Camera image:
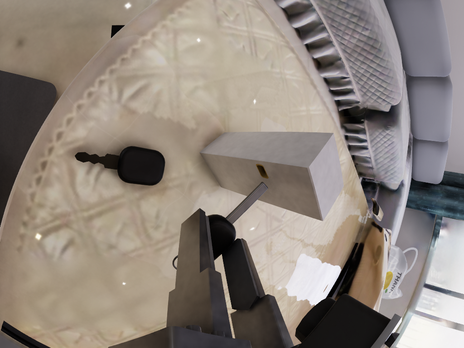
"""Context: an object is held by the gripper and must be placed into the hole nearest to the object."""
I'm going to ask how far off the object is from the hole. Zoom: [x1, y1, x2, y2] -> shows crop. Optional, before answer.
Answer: [210, 150, 310, 250]
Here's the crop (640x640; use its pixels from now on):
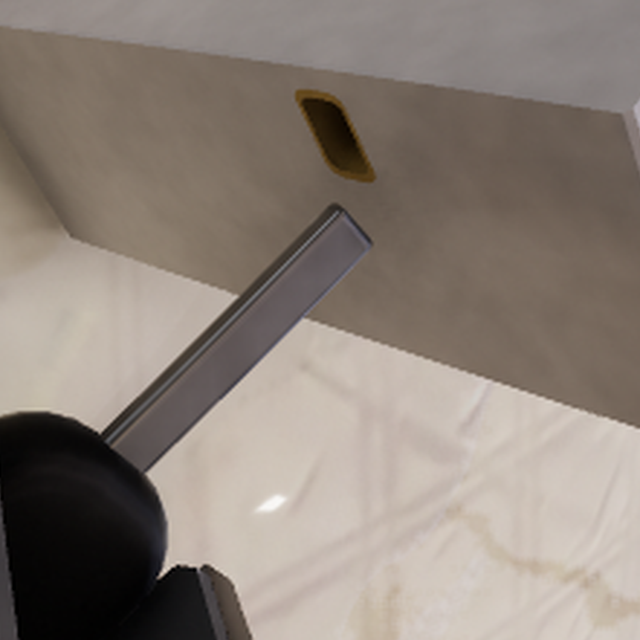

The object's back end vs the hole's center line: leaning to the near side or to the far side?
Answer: Far side

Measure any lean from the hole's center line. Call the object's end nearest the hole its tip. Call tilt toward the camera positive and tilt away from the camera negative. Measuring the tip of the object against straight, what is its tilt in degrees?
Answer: +22°

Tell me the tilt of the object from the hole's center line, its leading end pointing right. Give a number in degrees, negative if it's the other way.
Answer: +1

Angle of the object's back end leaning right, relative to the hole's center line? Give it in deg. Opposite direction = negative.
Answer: -1
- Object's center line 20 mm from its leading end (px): (201, 377)
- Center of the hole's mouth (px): (335, 136)

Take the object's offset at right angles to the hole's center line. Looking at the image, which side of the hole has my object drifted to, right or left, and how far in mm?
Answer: Right, 6.8 mm

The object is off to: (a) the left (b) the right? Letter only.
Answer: b
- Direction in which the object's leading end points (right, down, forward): [0.71, -0.71, 0.03]
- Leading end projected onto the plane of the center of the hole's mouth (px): (389, 185)

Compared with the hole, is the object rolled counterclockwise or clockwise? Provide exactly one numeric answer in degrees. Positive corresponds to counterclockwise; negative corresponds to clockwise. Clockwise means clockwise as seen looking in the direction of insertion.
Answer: +3
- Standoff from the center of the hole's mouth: 5.3 mm
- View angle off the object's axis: 84 degrees
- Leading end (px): (355, 221)
